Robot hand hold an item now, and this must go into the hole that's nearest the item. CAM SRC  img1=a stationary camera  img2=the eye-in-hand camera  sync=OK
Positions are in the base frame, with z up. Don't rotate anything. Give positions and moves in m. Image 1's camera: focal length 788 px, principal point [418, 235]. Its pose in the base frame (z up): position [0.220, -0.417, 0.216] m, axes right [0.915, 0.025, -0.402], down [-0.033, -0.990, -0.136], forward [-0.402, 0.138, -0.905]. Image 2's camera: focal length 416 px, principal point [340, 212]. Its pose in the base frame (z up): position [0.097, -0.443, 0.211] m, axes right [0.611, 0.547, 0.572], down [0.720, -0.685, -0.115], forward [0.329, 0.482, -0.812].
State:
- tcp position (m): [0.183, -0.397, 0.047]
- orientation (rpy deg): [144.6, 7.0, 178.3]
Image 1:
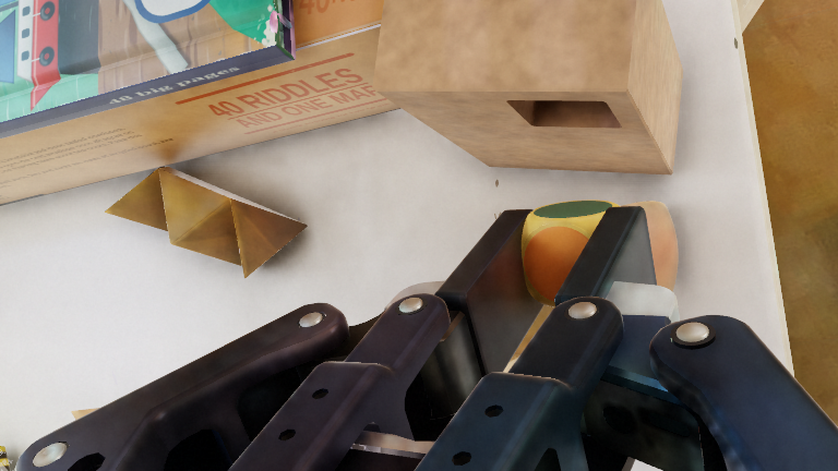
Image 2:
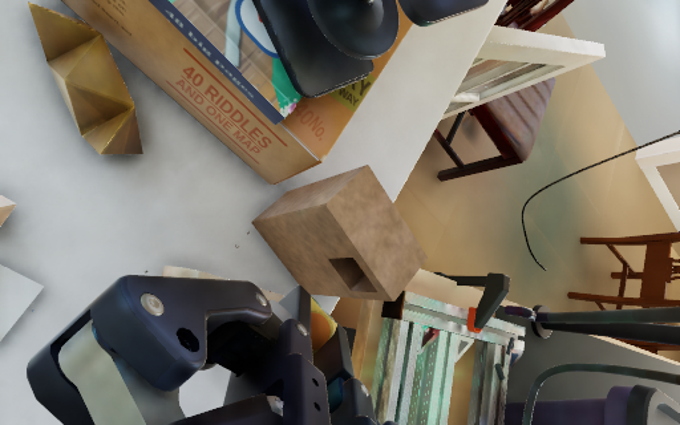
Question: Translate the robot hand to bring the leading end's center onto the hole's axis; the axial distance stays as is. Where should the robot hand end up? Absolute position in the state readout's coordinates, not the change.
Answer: [0.180, -0.397, 0.052]

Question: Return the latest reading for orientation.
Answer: [144.6, 7.0, 178.3]
